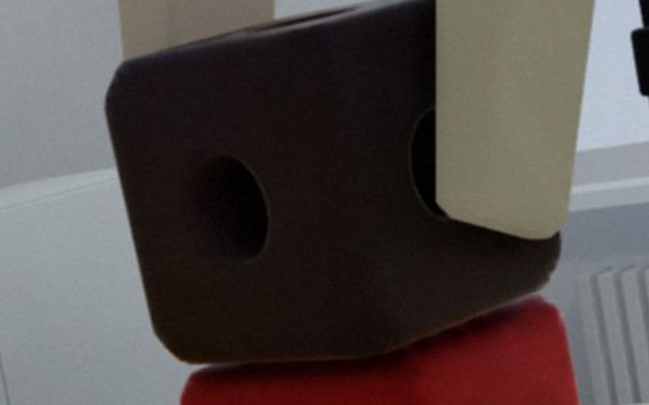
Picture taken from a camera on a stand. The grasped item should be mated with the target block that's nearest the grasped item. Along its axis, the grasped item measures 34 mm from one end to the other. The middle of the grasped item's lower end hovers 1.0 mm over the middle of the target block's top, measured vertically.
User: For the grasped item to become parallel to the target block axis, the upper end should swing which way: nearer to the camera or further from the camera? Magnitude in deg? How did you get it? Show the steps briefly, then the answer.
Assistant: If it were straight, the grasped item would be seen about 83° from end-on
It's seen about 81° from end-on
Its upper end leans 83 - 81 = 2° nearer to the camera, so its bottom points further from the camera
Answer: Further, 2°
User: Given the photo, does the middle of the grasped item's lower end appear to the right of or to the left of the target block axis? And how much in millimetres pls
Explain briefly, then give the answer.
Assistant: Bottom at (364, 326), target block at (367, 330)
Gap along the axis ≈ 1.0 mm
Pushed straight on, it lands at (365, 335)
Its miss has a component of 2.9 px to the left
Scale that way ≈ 9.02 px/mm
Offset = 2.9 / 9.02 = 0.3 mm
Answer: Left, 0.3 mm
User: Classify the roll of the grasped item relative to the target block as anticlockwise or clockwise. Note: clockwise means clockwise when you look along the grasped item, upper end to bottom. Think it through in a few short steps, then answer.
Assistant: Across its bottom, its midline runs from (258, 332) to (479, 320)
Matched to the target block, that would run from (245, 337) to (492, 315)
So it's rolled about 8° clockwise
Answer: Clockwise
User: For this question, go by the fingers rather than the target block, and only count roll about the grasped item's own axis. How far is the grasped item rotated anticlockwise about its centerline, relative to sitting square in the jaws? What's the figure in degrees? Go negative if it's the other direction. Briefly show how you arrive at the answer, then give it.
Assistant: Across its bottom, its midline runs from (258, 332) to (479, 320)
Square in the fingers, that would run from (244, 338) to (493, 314)
So it's rolled about 9° clockwise
Answer: -9
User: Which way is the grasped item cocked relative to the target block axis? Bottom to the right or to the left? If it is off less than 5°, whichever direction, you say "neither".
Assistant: neither
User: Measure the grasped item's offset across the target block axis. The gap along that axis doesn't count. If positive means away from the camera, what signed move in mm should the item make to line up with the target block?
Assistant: +4.2 mm
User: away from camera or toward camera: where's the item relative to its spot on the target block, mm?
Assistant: toward camera, 4.2 mm
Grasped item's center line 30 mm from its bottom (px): (309, 59)
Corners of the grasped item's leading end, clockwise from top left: (155, 371), (354, 296), (576, 282), (375, 362)
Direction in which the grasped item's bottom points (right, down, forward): [0.22, 0.96, 0.20]
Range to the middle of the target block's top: 28.7 cm
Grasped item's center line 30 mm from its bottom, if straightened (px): (314, 57)
